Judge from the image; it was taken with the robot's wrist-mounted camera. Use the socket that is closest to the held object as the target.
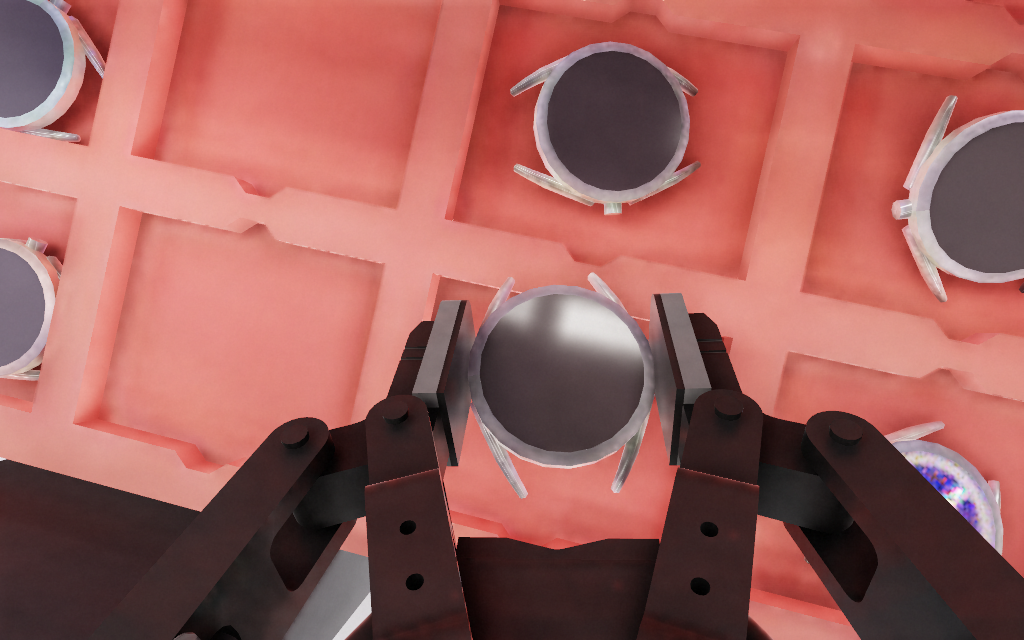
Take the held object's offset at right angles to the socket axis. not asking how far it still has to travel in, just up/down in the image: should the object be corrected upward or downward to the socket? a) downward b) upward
a
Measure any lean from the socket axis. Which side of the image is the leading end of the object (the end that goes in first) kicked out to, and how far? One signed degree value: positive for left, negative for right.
5°
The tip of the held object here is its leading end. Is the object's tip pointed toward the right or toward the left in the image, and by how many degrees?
Toward the left, 5°
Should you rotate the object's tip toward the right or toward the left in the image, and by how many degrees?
Toward the right, 5°
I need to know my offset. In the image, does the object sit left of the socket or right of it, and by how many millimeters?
Right of it, 2.6 mm
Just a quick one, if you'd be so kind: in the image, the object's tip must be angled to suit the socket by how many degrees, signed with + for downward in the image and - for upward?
-20°
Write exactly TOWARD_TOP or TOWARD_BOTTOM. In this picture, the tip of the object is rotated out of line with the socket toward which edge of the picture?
TOWARD_BOTTOM
